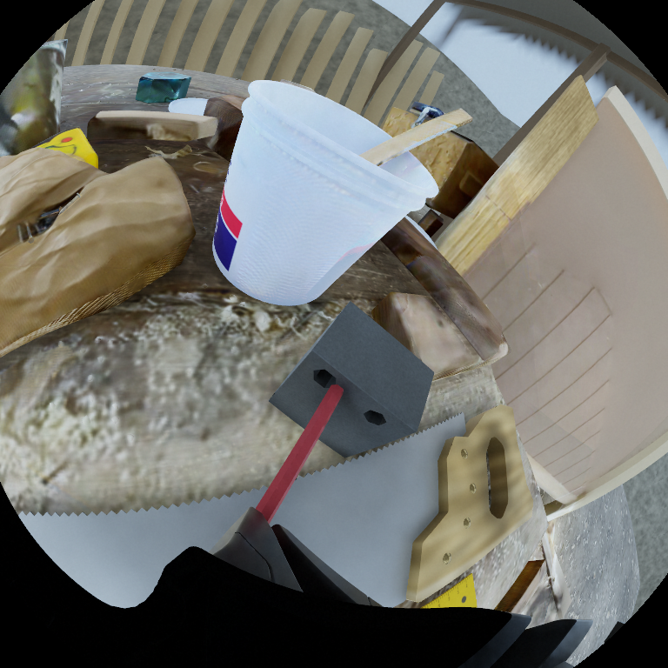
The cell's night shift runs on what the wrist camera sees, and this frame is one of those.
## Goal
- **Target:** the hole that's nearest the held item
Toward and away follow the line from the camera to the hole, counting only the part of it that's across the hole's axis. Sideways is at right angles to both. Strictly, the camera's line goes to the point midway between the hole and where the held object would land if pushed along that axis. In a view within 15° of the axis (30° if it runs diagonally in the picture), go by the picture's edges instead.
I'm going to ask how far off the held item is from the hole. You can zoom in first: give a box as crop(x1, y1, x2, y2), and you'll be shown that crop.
crop(280, 350, 380, 450)
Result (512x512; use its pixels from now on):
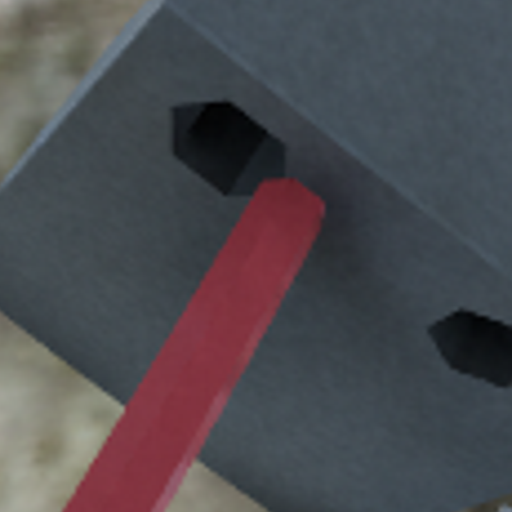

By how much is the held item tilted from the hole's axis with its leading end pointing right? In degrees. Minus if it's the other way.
-1

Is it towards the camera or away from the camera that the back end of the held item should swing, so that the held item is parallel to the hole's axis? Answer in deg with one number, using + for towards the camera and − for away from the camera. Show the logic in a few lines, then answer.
Leading end at [292, 204]
20 mm back along its center line: [182, 394]
If it were straight, that would be at [171, 400]
The difference has a component of 9.8 px towards the camera
At about 6.14 px/mm, that's 9.8 / 6.14 = 1.6 mm
Its back end leans asin(1.6 / 20) = 5° that way, so its leading end points away from the camera
Final answer: -5
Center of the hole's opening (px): [227, 150]
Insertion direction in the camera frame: [0.43, -0.58, 0.69]
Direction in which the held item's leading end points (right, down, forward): [0.39, -0.54, 0.75]
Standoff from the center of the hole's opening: 1.5 mm
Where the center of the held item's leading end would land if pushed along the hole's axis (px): [299, 191]
